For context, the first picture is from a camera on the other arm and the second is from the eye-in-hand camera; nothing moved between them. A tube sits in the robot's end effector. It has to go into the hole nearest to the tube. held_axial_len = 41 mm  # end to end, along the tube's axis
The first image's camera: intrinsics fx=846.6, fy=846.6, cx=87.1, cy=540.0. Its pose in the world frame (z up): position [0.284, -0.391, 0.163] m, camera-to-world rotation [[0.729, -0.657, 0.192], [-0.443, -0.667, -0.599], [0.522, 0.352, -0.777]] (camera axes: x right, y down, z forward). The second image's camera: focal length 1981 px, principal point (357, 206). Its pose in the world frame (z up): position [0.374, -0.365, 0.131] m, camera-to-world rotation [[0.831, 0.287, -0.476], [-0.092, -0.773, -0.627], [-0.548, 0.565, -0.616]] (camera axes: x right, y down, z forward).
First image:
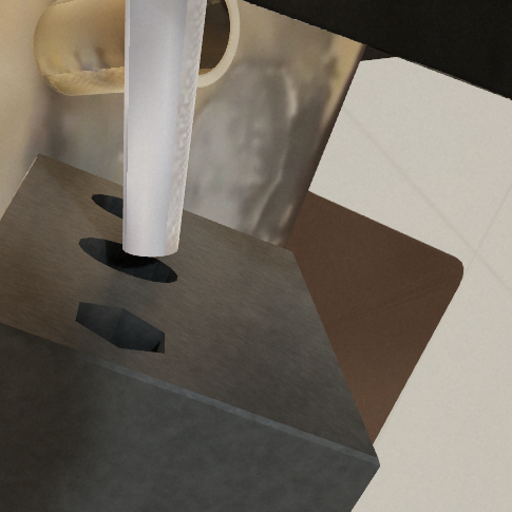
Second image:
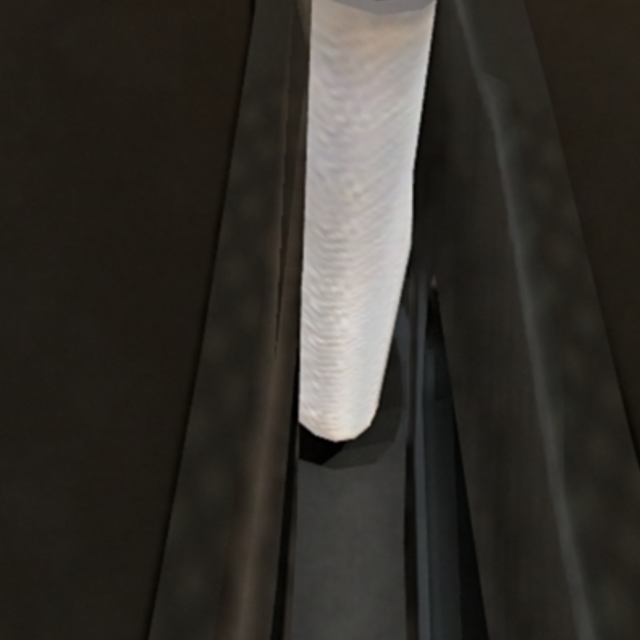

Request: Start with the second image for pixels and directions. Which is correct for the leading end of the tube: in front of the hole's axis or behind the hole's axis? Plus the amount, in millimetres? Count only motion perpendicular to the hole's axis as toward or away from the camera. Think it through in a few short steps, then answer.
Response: The second image: leading end at (327, 379), hole at (328, 342)
The first image: leading end at (150, 249), hole at (128, 259)
Let g be the gap along the axis, d the offset away from the second image's camera, and s the offset downward in the second image
s ≈ 1.7 mm
In the second image it looks -0.7 mm out along the axis: 0.27 g + 0.96 d - 0.03 s = -0.7
In the first image it looks 2.0 mm out along the axis: 0.96 g + 0.28 d + 0.06 s = 2.0
Solving: g = 2.4 mm, d = -1.3 mm
Answer: 1.3 mm in front
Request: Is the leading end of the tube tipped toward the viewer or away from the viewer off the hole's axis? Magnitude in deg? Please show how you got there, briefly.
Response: Leading end at (327, 379)
30 mm back along its center line: (347, 74)
If it were straight, that would be at (558, 304)
The difference has a component of 100.5 px toward the viewer
At about 27.98 px/mm, that's 100.5 / 27.98 = 3.6 mm
Its back end leans asin(3.6 / 30) = 7° that way, so its leading end points away from the viewer
Answer: 7 degrees away
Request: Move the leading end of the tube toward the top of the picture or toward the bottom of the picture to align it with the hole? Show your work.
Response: Leading end at (327, 379), hole at (328, 342)
Gap along the axis ≈ 2.3 mm
Pushed straight in, it lands at (315, 383)
Its miss has a component of 34.4 px toward the bottom of the picture
Scale that way ≈ 20.53 px/mm
Offset = 34.4 / 20.53 = 1.7 mm
Answer: Up
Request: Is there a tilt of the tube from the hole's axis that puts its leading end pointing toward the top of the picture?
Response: No
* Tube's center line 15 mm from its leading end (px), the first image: (159, 111)
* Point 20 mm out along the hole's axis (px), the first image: (196, 79)
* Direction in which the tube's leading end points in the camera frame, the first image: [-0.01, 0.71, 0.70]
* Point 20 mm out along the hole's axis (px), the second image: (458, 291)
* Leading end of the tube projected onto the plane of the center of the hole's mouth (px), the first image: (143, 268)
